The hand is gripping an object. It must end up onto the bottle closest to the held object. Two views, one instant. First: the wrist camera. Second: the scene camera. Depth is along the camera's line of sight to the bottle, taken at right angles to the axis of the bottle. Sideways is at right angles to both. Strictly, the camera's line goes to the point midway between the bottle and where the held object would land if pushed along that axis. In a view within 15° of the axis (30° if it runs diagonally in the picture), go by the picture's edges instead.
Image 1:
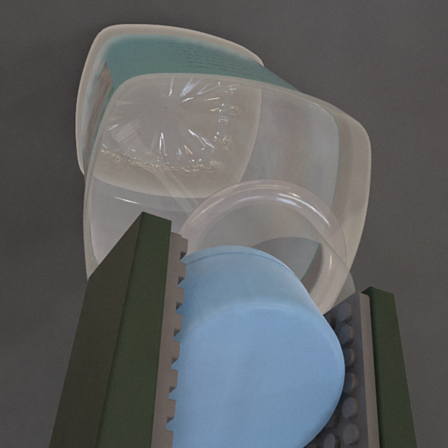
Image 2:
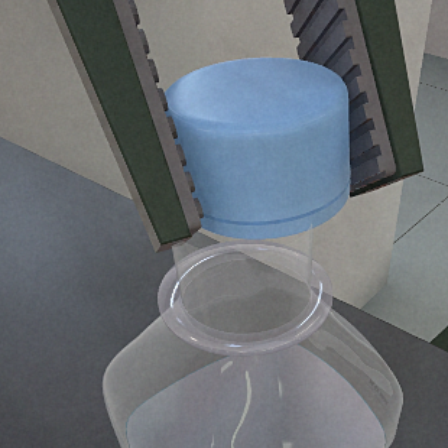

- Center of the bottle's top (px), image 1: [260, 267]
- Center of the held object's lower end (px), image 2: [266, 192]
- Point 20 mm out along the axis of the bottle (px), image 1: [288, 314]
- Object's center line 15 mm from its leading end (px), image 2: [256, 111]
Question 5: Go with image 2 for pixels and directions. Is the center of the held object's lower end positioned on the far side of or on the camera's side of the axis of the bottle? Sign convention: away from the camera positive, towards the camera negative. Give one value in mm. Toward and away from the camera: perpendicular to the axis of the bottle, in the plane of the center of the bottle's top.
+10.2
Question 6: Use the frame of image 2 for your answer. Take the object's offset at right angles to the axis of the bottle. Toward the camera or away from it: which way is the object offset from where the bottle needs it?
Away
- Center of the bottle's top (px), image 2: [246, 288]
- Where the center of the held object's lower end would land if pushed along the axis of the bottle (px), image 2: [268, 256]
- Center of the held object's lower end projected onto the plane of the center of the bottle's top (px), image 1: [205, 293]
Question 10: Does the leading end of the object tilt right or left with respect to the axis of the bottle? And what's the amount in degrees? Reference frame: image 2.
Right, 5°
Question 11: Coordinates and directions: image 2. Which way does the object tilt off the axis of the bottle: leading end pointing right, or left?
Right
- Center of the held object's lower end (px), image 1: [219, 329]
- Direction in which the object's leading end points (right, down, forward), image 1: [-0.22, -0.38, 0.90]
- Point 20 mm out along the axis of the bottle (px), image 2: [240, 195]
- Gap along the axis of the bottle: 14.7 mm
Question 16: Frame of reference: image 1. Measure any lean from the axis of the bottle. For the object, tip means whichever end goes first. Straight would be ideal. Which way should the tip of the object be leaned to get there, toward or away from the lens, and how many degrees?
Away from the lens, 4°
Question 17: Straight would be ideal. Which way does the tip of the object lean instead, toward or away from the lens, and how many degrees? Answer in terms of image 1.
Toward the lens, 4°
